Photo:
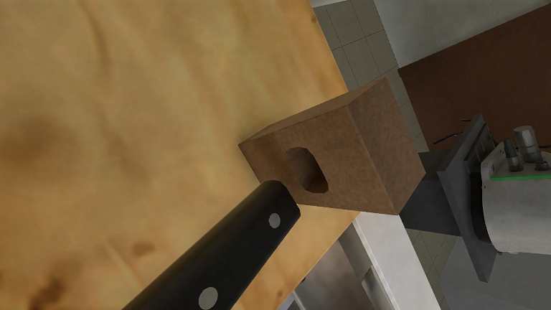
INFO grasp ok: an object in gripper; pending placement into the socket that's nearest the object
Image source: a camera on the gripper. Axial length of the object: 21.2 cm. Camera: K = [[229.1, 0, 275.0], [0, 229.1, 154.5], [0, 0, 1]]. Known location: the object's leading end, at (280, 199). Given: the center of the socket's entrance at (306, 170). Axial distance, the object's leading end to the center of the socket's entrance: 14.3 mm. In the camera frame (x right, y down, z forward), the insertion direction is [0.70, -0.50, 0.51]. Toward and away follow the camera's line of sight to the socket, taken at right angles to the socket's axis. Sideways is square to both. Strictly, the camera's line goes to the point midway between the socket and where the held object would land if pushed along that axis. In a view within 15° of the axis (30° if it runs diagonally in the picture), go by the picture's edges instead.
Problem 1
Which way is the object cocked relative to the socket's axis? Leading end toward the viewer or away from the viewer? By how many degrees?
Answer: 12° away
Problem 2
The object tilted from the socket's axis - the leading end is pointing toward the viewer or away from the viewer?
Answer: away
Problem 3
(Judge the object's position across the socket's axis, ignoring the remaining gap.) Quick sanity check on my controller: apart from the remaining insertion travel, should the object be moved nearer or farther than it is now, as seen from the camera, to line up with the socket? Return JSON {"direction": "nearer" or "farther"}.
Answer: {"direction": "nearer"}
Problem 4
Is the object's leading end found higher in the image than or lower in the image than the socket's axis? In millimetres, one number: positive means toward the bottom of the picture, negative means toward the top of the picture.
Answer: 2.3
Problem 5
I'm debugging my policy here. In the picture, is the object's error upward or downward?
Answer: Downward
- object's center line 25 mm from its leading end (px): (251, 231)
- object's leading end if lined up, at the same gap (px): (288, 186)
